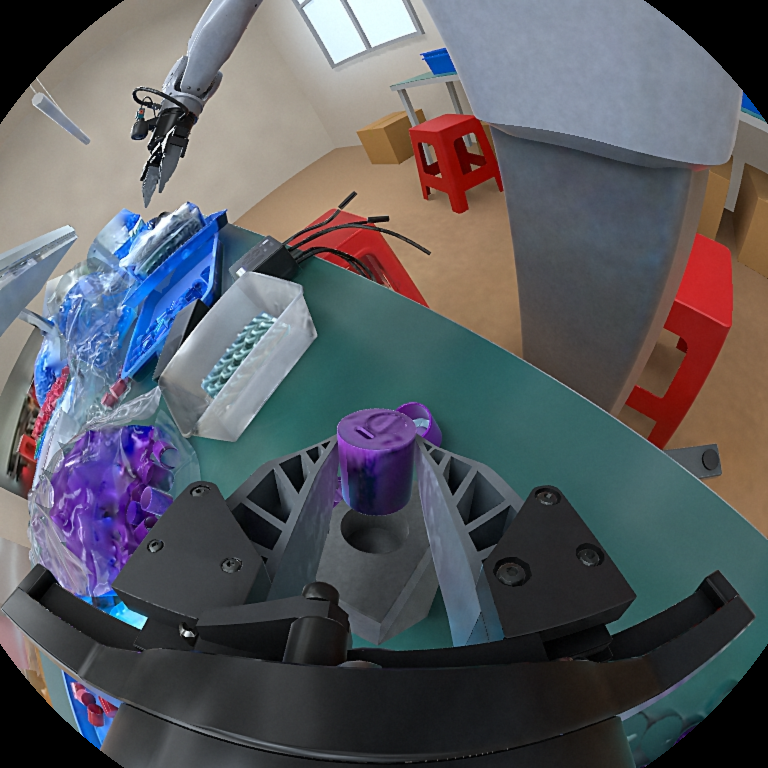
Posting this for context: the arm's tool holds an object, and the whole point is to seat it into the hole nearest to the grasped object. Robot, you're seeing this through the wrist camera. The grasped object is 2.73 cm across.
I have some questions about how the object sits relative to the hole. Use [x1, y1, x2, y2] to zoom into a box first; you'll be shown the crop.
[270, 380, 510, 620]
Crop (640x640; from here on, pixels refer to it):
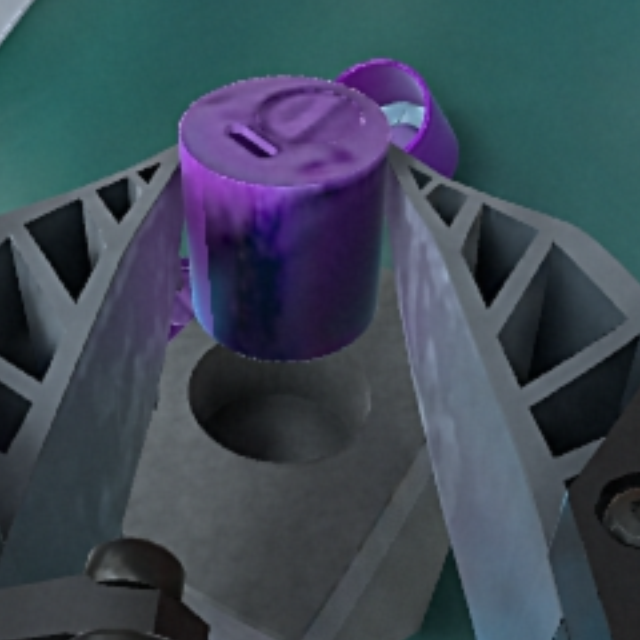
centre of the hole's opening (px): [279, 390]
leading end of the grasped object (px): [285, 296]
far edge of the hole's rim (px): [283, 327]
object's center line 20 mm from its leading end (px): [285, 188]
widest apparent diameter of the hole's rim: 183 px
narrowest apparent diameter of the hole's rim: 134 px
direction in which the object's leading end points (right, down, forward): [-0.01, 0.91, 0.40]
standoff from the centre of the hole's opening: 19 mm
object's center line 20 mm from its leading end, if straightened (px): [292, 189]
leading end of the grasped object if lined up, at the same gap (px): [284, 307]
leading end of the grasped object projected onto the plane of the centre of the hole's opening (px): [280, 380]
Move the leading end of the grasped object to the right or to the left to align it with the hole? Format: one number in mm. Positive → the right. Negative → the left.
0
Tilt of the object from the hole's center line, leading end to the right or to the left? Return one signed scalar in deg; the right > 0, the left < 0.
+3
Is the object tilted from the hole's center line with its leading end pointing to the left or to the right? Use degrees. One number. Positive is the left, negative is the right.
-3
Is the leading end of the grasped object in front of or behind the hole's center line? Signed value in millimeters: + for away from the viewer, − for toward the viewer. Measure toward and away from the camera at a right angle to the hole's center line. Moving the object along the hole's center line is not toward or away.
+2
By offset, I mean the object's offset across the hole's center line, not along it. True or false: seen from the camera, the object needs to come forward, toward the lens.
True
